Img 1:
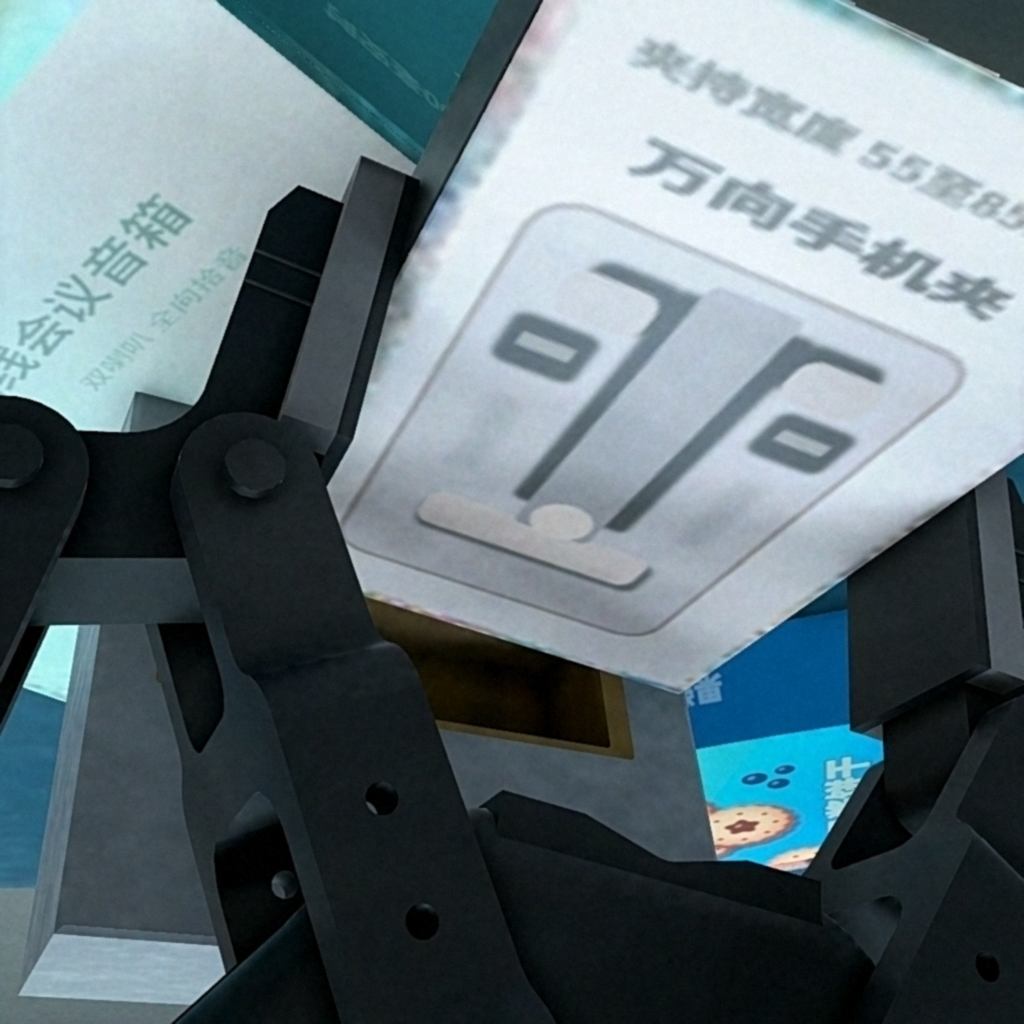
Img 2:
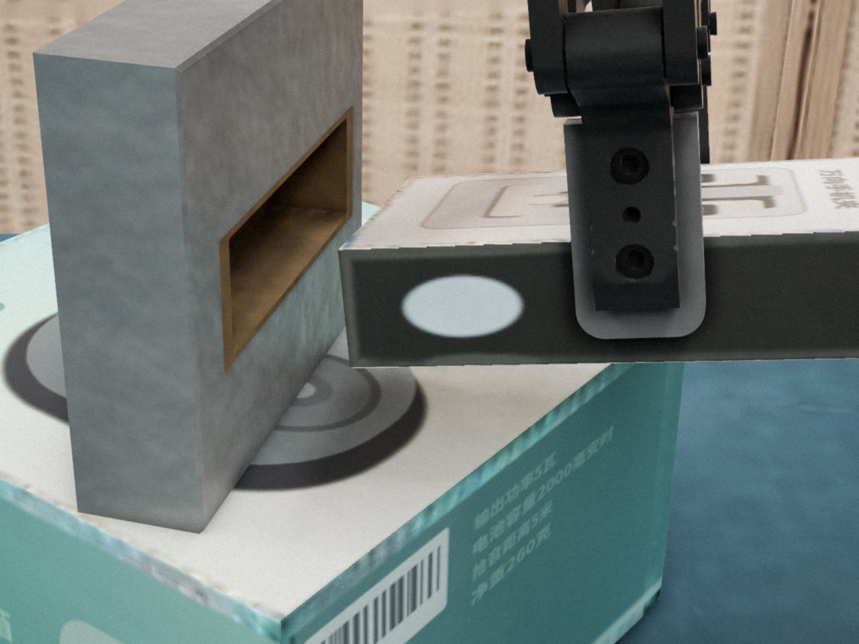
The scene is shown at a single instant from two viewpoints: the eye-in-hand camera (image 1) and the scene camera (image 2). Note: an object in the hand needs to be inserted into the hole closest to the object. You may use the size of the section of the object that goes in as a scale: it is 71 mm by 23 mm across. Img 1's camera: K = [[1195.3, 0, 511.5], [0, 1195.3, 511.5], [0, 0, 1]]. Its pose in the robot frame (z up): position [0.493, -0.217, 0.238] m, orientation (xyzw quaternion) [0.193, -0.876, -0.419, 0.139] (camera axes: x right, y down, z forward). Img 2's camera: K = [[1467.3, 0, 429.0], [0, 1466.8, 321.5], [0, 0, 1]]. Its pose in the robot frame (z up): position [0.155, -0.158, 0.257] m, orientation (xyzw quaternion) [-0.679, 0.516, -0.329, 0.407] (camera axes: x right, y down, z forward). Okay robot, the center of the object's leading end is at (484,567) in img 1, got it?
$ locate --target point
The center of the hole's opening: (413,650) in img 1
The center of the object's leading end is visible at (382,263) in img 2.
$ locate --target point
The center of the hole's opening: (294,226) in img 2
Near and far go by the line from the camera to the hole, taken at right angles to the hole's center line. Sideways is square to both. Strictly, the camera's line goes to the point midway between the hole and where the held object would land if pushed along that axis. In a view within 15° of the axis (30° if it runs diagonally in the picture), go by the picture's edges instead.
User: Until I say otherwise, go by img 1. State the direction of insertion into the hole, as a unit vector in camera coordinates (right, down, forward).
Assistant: [-0.45, 0.57, 0.68]
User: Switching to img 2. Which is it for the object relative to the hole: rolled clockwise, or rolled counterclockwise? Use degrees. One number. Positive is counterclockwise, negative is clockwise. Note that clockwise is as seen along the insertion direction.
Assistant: -10
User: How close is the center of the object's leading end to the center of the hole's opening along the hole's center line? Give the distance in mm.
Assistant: 20.1 mm
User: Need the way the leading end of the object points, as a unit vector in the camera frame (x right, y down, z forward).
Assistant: [-0.98, 0.03, 0.19]
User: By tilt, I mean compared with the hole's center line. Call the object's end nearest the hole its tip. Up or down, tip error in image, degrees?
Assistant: Down 10°
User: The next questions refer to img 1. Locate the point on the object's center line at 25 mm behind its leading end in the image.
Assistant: (547,488)
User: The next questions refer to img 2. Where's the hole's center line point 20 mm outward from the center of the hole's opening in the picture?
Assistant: (386,238)
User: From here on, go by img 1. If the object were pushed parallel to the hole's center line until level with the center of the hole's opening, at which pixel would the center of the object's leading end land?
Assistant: (431,632)
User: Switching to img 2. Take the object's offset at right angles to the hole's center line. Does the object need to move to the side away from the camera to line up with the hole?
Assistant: Yes
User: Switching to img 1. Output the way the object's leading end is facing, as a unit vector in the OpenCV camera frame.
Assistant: [-0.37, 0.48, 0.80]
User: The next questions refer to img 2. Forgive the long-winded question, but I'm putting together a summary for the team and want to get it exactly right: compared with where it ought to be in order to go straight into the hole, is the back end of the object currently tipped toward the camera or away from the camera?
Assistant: Away
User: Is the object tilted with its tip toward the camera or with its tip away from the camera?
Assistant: It's tilted 2° with its tip toward the camera.
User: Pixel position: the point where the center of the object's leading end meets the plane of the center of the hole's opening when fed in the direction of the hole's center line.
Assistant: (289,250)
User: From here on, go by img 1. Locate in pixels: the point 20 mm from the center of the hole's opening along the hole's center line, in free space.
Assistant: (465,585)
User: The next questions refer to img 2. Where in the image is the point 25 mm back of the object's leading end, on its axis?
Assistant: (502,258)
